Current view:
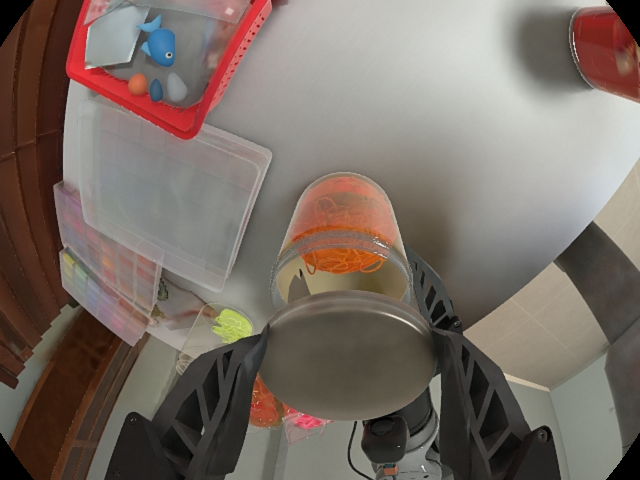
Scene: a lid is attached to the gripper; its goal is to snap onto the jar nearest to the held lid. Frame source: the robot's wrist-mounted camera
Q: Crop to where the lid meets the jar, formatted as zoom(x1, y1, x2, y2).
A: zoom(220, 140, 510, 430)
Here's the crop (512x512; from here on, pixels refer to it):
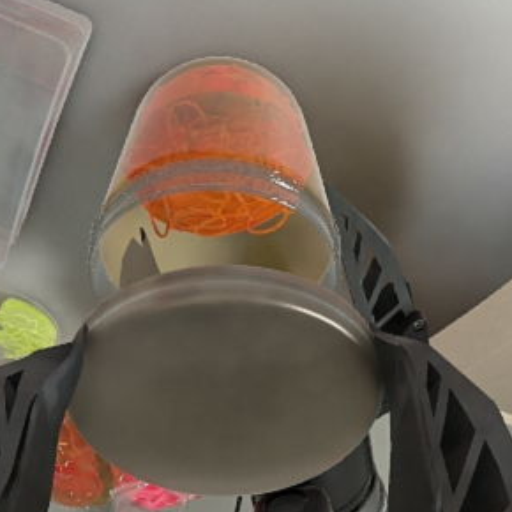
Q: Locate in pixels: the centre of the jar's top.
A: (213, 289)
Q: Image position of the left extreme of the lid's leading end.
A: (70, 382)
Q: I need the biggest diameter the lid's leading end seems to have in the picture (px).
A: 310
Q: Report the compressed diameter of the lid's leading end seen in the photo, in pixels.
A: 211
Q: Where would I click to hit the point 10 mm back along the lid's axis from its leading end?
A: (222, 422)
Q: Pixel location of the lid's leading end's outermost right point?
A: (374, 390)
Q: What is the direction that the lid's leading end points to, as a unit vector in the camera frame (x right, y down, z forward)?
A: [0.10, -0.35, 0.93]
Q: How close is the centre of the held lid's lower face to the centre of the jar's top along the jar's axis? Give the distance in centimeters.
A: 3.64 cm
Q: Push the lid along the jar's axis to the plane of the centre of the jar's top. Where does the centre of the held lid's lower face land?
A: (226, 291)
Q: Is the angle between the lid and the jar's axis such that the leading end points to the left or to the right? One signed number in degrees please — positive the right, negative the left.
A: -0.4
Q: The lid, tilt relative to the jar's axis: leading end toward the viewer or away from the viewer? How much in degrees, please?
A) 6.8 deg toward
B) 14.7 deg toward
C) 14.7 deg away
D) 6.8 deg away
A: C
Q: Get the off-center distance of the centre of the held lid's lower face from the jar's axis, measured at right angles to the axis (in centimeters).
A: 0.43
